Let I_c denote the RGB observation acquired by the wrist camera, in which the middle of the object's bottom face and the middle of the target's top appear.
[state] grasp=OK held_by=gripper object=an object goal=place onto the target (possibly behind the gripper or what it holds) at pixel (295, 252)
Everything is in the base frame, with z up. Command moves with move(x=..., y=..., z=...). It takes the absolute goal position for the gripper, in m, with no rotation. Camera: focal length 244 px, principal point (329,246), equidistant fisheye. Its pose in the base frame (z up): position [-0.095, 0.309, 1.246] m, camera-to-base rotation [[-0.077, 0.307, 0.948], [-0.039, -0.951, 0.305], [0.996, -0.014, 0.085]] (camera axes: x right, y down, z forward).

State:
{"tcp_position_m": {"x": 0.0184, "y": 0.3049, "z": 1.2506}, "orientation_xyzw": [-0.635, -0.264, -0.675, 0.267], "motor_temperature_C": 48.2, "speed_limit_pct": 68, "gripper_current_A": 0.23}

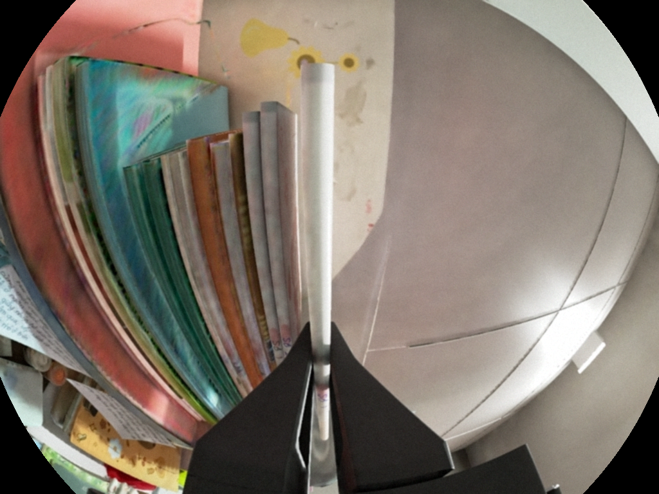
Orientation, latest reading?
[-0.635, -0.264, -0.675, 0.267]
